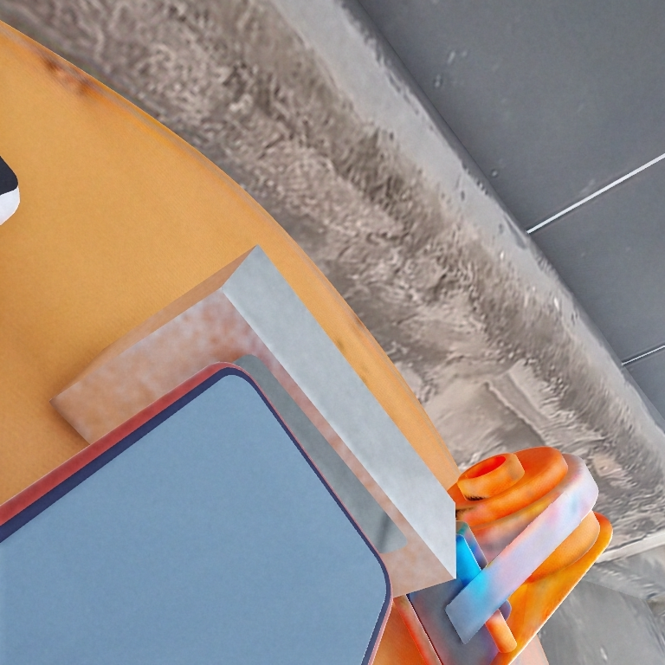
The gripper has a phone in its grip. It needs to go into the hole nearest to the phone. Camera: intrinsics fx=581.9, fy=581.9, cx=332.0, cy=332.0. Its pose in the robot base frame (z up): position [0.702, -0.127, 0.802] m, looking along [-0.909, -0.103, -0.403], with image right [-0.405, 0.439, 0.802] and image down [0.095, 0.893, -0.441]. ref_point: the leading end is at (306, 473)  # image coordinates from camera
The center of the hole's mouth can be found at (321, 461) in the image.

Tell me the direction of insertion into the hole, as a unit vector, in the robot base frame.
[-0.90, -0.43, 0.00]
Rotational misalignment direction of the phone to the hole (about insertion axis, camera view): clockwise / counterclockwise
counterclockwise
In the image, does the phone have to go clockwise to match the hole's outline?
Yes.
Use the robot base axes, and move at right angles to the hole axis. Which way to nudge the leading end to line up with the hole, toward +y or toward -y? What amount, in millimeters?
4.6 mm +y
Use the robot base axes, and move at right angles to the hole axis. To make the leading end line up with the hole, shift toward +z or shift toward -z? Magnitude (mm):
1.5 mm -z
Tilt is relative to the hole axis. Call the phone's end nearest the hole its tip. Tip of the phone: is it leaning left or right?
Right.
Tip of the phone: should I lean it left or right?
Left.
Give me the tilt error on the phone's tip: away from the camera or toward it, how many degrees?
Away from the camera, 6°
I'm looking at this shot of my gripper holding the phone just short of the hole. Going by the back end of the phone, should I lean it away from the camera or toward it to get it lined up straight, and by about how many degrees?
Away from the camera, 6°
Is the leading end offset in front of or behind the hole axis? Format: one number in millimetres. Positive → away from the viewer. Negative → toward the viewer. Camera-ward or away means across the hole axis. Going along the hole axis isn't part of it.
-4.4
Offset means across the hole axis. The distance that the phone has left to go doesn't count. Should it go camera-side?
No.
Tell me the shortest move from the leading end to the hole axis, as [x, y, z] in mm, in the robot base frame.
[-2.2, 4.6, -1.5]
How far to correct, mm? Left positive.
-2.9 mm
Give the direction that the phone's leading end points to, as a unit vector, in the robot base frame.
[-0.97, -0.22, 0.05]
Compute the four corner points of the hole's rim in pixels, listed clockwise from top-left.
(220, 369), (253, 350), (412, 544), (379, 556)
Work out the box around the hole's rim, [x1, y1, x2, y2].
[220, 350, 412, 556]
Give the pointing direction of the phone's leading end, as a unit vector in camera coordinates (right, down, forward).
[0.34, -0.31, 0.89]
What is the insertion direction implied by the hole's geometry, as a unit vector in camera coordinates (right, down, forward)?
[0.18, -0.47, 0.86]
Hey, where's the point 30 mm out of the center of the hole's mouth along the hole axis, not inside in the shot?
(297, 542)
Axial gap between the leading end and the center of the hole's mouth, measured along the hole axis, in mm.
11.0 mm
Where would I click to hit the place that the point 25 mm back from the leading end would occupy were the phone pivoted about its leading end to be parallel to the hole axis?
(283, 546)
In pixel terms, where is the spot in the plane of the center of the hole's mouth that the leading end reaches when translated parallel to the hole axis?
(315, 447)
